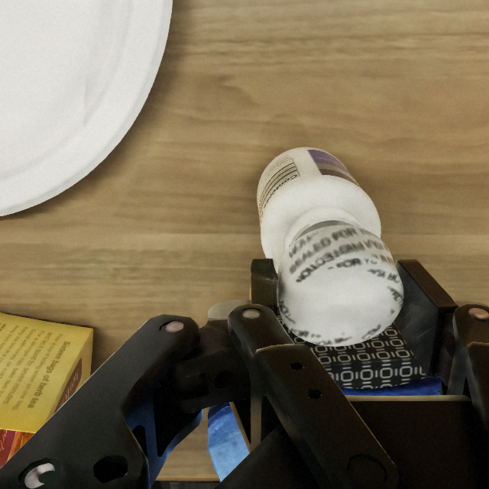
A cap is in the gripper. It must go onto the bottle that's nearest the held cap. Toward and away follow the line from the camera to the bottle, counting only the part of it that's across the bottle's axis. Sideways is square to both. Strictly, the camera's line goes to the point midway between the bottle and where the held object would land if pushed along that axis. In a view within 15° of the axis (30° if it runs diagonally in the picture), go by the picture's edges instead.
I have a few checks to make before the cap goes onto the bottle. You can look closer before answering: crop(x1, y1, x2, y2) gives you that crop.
crop(230, 160, 420, 350)
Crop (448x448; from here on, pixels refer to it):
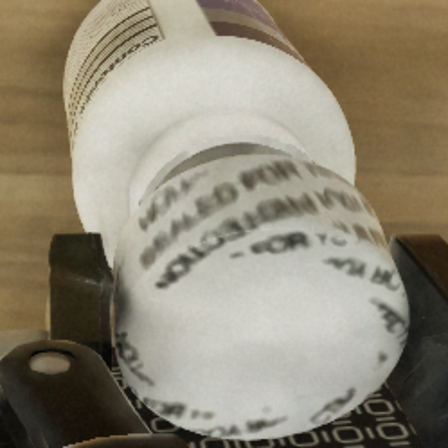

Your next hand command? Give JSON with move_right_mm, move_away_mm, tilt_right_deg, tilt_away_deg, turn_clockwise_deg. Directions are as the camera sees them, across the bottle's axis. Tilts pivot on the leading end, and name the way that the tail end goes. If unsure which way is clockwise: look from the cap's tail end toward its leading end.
{"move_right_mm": 0.0, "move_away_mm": -0.3, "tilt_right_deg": 6, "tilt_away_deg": -15, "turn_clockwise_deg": 0}

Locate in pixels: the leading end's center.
(246, 257)

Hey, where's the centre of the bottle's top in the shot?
(236, 232)

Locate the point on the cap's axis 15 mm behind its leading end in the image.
(263, 332)

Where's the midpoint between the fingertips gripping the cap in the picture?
(238, 288)

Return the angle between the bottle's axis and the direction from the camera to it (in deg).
26°

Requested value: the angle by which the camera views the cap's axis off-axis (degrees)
42°

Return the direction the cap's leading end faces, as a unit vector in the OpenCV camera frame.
[-0.01, -0.62, 0.79]

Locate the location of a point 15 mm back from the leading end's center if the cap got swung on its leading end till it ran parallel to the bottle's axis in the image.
(266, 306)

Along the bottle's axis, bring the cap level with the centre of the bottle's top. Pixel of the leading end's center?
(237, 234)
